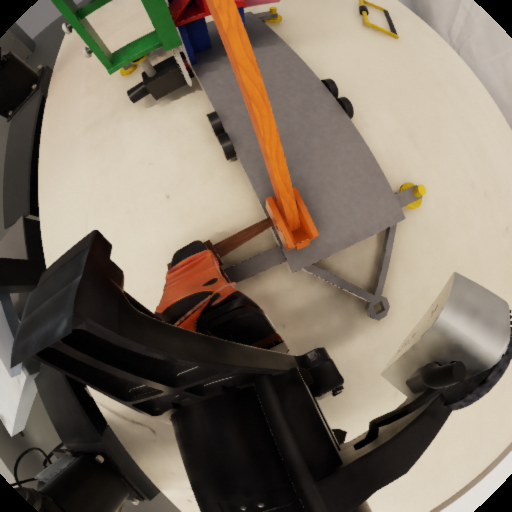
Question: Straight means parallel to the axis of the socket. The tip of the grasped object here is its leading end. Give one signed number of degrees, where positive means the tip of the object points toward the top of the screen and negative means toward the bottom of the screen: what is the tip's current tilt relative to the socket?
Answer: 5

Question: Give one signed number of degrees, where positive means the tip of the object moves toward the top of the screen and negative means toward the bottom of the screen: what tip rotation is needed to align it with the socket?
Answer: -5

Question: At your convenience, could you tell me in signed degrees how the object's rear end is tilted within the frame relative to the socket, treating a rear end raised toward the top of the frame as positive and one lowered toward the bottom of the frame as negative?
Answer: -5°

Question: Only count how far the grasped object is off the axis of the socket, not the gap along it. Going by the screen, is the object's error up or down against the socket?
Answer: The error is up on the screen.

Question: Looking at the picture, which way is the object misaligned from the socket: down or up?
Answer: Up
